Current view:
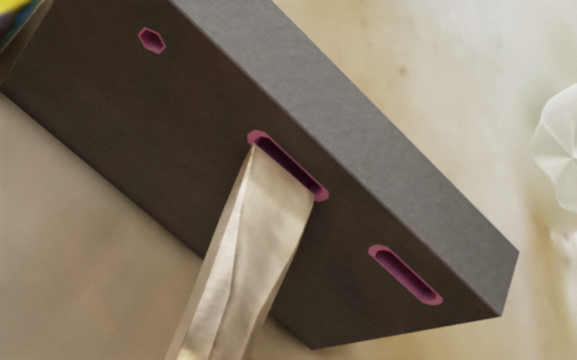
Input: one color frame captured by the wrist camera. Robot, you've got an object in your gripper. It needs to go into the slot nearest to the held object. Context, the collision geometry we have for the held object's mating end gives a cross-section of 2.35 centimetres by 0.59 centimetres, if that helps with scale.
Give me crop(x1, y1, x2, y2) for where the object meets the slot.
crop(120, 0, 480, 360)
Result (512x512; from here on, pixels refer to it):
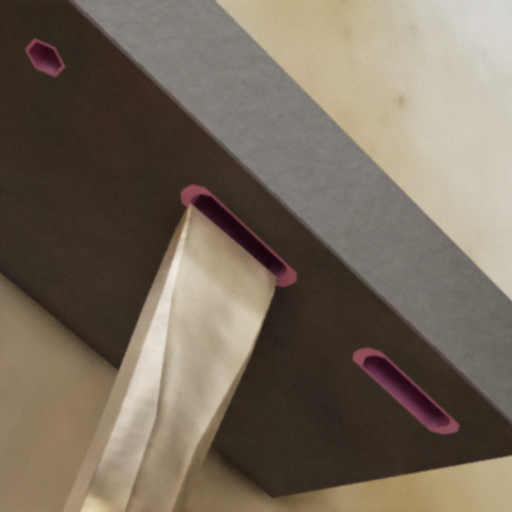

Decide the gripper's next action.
Tilt the object's rear end 6° left and 11° away from the camera, pivoting on its leading end. Move the object 3 mm away from the camera. Then push it straight in.

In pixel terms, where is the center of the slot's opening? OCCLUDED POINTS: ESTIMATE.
[238, 237]

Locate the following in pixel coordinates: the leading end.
[233, 241]

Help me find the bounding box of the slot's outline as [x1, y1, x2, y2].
[190, 194, 286, 278]

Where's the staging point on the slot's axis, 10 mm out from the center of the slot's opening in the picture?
[217, 272]

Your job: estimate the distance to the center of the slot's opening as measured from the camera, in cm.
19.6 cm

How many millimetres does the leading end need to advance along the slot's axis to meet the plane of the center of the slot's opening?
4 mm

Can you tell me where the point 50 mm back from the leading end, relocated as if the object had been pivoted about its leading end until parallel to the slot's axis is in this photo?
[109, 447]

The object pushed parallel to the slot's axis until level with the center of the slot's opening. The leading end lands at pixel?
[241, 228]

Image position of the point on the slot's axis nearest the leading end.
[230, 250]
